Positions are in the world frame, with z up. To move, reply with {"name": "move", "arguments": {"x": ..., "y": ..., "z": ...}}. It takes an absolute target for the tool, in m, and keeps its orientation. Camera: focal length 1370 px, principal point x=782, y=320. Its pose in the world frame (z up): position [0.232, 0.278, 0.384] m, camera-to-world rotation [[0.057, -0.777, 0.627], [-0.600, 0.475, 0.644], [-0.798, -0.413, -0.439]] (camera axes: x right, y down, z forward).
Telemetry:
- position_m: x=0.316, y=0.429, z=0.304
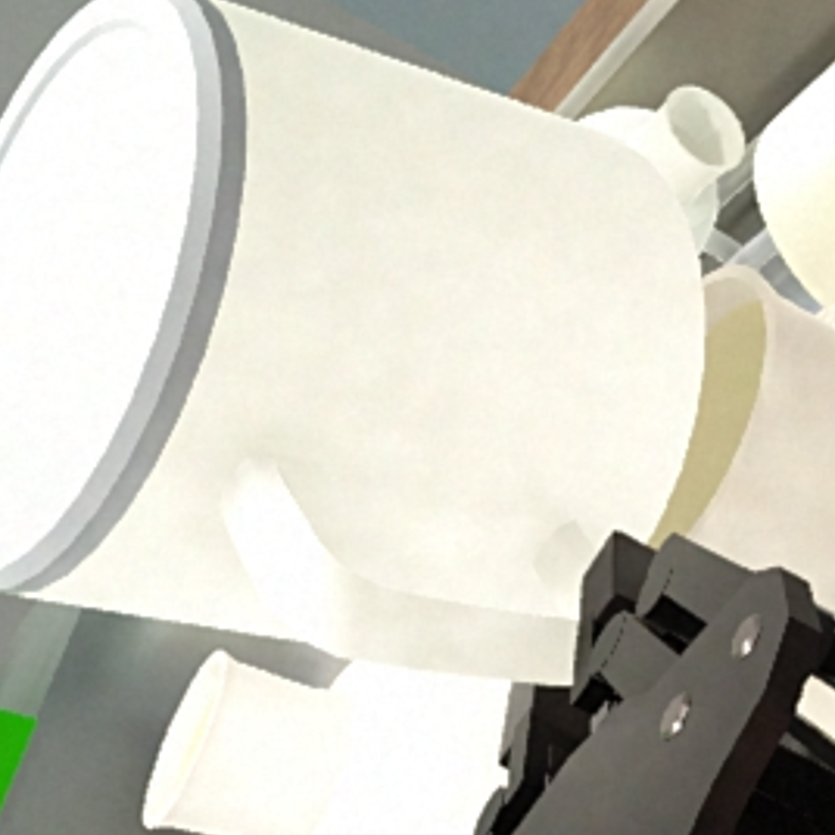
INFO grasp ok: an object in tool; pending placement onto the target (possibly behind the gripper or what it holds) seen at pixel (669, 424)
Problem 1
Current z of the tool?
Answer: 0.304
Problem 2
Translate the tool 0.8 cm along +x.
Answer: {"name": "move", "arguments": {"x": 0.324, "y": 0.429, "z": 0.304}}
